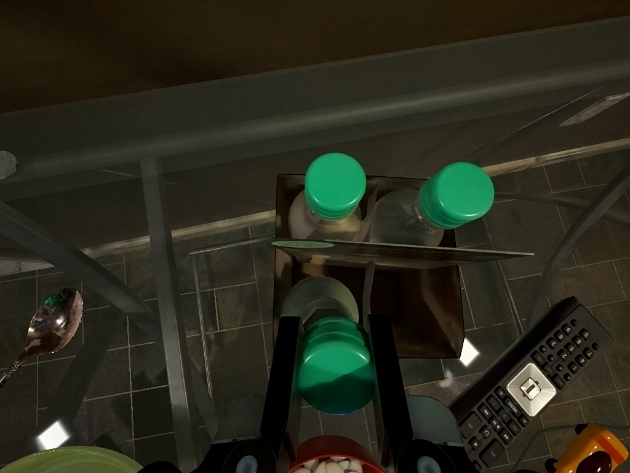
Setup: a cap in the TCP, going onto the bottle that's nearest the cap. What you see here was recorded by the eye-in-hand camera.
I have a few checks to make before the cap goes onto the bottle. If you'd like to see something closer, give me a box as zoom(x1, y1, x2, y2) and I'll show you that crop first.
zoom(270, 280, 390, 400)
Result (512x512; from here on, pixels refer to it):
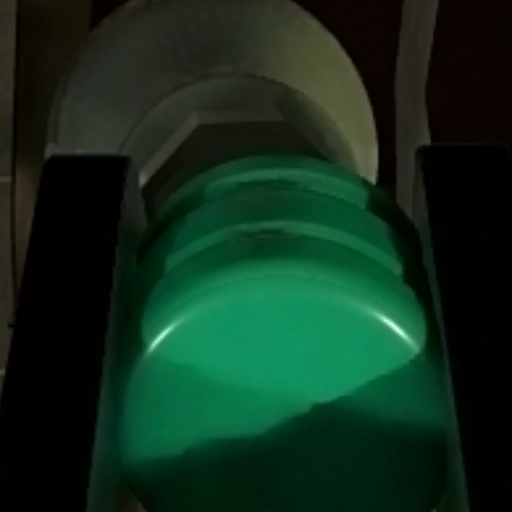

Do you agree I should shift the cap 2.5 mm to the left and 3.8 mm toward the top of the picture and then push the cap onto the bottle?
Not yet. Tilt the cap's back end 5° to the right and 21° toward the top of the picture, pivoting on its leading end. Then make that move, and guide it straight on.
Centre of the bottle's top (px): (247, 234)
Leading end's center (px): (281, 292)
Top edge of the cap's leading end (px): (280, 151)
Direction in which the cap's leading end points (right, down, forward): [0.07, -0.20, 0.98]
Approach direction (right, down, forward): [-0.03, 0.17, 0.99]

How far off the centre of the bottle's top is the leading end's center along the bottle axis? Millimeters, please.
Unclear from nearly end-on: roughly 3 to 15 mm. A side view would settle it.
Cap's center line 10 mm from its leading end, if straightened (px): (295, 324)
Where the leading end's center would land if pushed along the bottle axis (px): (275, 279)
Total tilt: 22°
